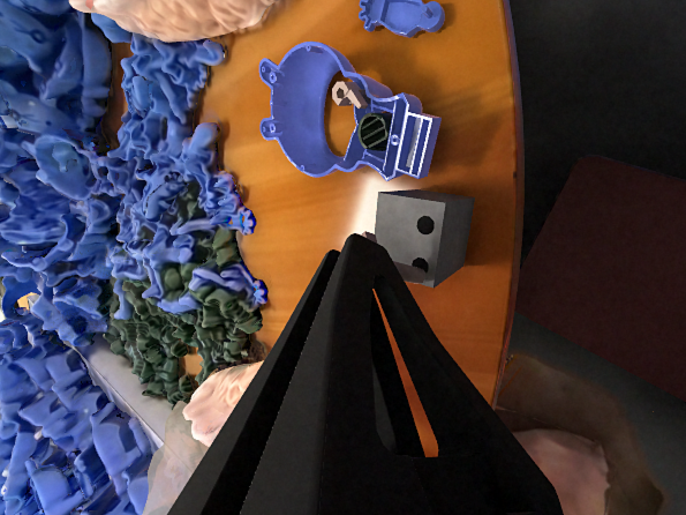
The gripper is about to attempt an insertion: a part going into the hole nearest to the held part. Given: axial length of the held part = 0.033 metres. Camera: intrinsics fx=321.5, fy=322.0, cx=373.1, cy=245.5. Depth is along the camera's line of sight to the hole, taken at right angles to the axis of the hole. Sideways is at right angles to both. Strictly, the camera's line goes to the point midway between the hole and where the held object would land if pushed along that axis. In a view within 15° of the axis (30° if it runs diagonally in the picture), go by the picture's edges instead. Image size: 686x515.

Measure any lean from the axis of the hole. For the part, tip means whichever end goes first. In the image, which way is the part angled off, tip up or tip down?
Tip down
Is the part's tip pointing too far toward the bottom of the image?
Yes
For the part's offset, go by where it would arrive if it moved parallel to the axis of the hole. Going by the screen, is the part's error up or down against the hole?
The error is down on the screen.
